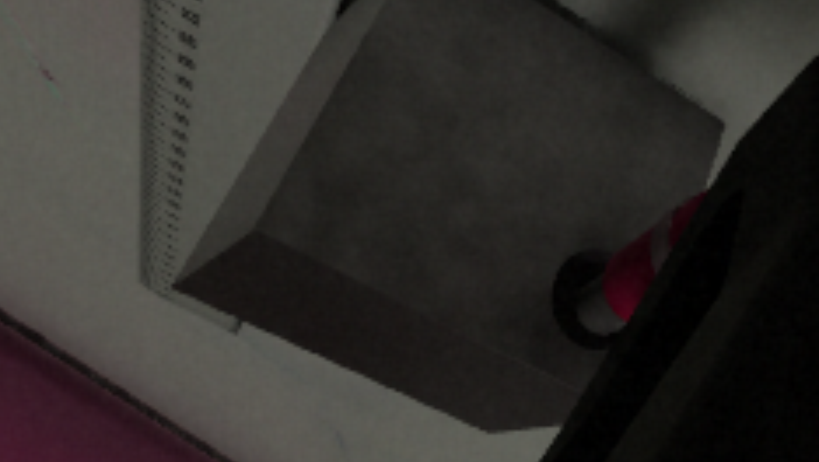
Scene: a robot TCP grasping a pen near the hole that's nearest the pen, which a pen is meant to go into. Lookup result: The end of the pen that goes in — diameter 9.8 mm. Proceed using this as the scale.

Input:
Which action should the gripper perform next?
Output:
Tilt the pen's tail end 6° down in the image and 8° farther from the camera, pivoting on its leading end. Shift the pen 0.0012 m up in the image. Then slide it straight in.
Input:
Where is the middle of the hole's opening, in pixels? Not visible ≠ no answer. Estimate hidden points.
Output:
(595, 298)
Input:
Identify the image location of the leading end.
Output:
(600, 307)
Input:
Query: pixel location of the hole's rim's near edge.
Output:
(552, 310)
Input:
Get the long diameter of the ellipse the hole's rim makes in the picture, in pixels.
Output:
101 px
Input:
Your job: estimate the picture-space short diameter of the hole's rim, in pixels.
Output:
86 px
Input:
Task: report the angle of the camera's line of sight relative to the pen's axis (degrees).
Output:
23°
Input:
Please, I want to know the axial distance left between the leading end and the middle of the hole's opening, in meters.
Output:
0.0022 m
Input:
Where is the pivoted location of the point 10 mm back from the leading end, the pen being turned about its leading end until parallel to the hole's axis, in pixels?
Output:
(641, 296)
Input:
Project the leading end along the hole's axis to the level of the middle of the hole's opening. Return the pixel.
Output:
(592, 309)
